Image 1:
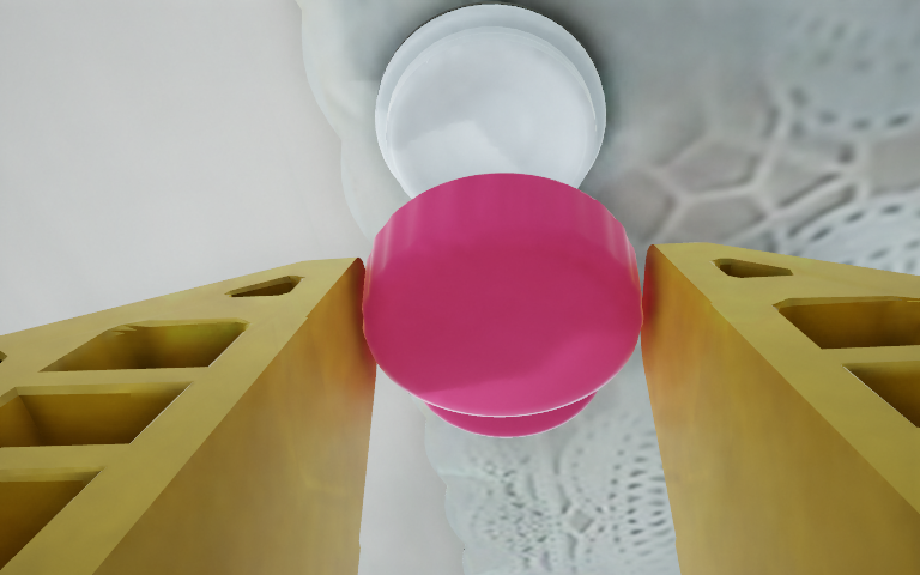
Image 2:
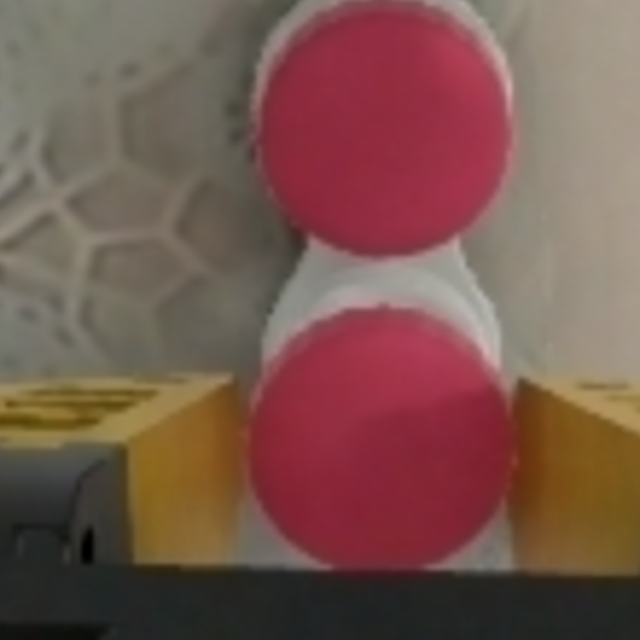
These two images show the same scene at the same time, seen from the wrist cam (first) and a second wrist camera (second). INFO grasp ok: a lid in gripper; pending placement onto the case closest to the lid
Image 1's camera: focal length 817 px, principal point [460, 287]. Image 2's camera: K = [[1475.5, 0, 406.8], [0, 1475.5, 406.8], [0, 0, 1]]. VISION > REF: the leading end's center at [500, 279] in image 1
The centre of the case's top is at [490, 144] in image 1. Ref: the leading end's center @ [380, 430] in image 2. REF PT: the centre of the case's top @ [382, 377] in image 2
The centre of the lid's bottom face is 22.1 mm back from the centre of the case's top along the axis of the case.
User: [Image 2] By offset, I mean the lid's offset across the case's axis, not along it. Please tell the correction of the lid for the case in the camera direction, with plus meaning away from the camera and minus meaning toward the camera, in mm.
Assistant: +5 mm

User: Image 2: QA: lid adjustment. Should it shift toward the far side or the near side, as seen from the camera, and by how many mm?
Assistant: Far side, 5 mm

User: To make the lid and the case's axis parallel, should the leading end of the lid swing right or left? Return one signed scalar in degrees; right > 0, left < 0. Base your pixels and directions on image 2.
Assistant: +1

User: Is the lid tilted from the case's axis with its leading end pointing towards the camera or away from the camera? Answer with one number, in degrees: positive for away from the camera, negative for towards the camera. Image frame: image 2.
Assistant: +8

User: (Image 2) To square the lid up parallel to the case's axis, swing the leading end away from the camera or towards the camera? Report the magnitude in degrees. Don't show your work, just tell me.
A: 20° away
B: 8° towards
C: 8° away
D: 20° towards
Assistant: B
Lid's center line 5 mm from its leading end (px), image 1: [501, 313]
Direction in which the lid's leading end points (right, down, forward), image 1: [0.01, -0.70, 0.71]
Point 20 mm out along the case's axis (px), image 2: [383, 460]
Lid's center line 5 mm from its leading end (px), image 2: [380, 447]
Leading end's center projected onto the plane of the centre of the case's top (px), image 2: [379, 340]
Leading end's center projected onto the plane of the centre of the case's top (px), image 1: [496, 179]

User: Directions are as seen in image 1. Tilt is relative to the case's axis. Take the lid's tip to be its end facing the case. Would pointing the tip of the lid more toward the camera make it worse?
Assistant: Yes

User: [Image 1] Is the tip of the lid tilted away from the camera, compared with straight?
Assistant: No
